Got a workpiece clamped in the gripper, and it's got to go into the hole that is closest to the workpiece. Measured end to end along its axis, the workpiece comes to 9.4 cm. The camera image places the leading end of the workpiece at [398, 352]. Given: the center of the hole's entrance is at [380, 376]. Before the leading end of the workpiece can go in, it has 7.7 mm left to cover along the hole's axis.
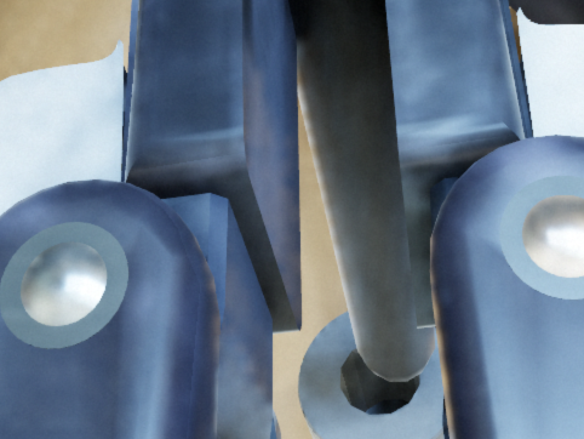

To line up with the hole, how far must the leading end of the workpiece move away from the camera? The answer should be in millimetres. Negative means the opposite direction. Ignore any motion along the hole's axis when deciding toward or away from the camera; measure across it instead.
1

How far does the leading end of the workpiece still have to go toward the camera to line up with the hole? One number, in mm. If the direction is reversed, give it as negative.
-1

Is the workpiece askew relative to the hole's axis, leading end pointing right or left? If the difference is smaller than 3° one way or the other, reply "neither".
neither

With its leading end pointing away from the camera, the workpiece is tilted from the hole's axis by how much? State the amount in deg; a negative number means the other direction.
1

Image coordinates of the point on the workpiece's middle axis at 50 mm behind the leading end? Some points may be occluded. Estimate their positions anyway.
[363, 139]

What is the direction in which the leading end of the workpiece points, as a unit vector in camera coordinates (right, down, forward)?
[0.07, 0.64, 0.76]

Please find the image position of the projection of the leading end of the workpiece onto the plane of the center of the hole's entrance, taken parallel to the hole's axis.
[402, 376]

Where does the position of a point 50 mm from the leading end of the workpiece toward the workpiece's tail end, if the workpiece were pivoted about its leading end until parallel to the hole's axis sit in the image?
[356, 135]

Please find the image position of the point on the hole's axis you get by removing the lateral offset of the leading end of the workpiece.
[374, 352]

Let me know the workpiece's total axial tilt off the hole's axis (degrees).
1°
